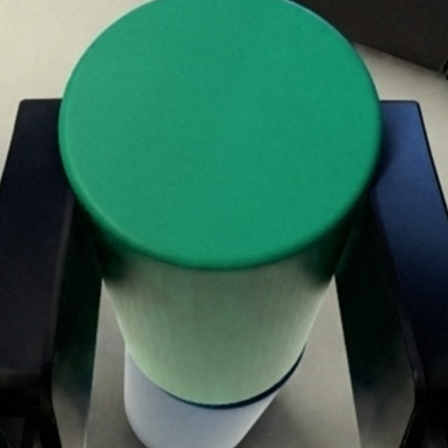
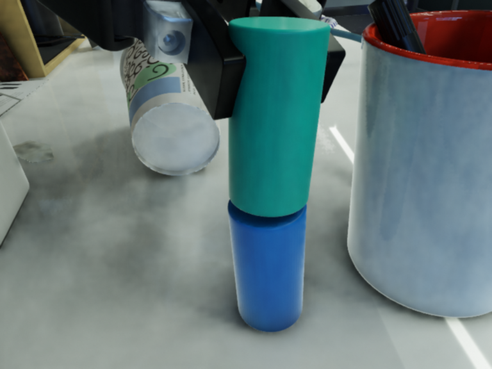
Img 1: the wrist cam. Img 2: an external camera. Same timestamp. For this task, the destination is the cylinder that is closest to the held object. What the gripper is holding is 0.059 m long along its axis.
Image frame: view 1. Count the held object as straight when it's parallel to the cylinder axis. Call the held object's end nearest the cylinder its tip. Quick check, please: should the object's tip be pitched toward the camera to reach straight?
Yes

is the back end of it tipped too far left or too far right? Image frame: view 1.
left

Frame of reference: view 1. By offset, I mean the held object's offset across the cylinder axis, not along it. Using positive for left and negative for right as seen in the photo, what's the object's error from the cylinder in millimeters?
+0.7 mm

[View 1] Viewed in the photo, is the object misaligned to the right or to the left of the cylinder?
Left
